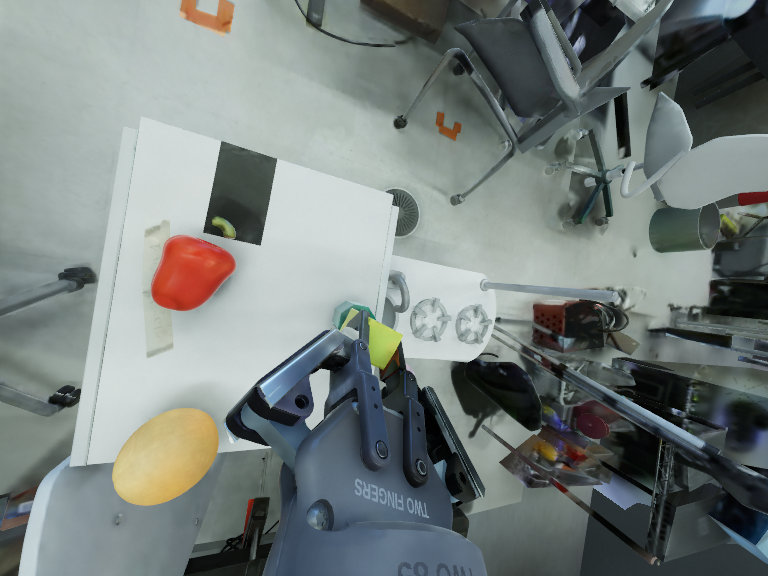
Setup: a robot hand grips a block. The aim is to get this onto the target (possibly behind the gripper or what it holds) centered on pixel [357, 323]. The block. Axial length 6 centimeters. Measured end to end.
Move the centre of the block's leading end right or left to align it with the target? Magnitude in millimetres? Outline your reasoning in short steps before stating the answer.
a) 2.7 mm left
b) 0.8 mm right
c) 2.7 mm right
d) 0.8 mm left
Leading end at (357, 328), target at (357, 323)
Gap along the axis ≈ 9.3 mm
Pushed straight on, it lands at (355, 326)
Its miss has a component of 2.6 px left
Scale that way ≈ 0.98 px/mm
Offset = 2.6 / 0.98 = 2.7 mm
Final answer: c
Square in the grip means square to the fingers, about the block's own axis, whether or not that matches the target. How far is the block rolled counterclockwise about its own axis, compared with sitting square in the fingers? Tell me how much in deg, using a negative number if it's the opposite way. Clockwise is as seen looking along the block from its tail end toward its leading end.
+6
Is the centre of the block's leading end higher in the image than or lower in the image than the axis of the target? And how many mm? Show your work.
Leading end at (357, 328), target at (357, 323)
Gap along the axis ≈ 9.3 mm
Pushed straight on, it lands at (355, 326)
Its miss has a component of 2.6 px down in the image
Scale that way ≈ 0.99 px/mm
Offset = 2.6 / 0.99 = 2.6 mm
Final answer: lower, 2.6 mm
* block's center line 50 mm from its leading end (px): (374, 341)
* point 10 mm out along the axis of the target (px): (360, 325)
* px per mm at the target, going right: 1.0
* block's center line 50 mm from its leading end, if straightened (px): (374, 342)
